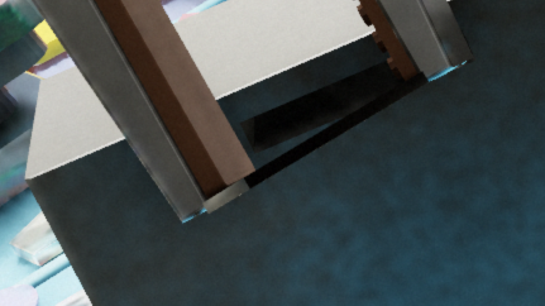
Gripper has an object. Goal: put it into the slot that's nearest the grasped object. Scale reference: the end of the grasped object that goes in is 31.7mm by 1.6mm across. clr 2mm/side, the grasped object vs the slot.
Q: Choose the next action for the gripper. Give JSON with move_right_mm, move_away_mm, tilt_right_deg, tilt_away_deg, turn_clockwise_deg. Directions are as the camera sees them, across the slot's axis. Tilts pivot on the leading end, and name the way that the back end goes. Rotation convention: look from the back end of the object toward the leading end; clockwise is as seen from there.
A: {"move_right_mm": -0.6, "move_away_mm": -1.8, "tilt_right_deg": 9, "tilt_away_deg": 19, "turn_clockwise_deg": 9}
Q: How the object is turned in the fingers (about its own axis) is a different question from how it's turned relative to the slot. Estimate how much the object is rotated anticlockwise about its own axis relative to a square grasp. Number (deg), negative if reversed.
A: 1
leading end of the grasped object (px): (364, 114)
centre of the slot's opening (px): (357, 91)
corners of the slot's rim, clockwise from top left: (239, 122), (461, 28), (475, 60), (254, 153)
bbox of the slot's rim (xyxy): [239, 28, 475, 153]
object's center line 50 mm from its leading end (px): (306, 147)
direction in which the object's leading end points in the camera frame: [0.17, -0.06, 0.98]
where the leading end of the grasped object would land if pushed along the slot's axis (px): (362, 102)
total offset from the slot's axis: 1.9 mm
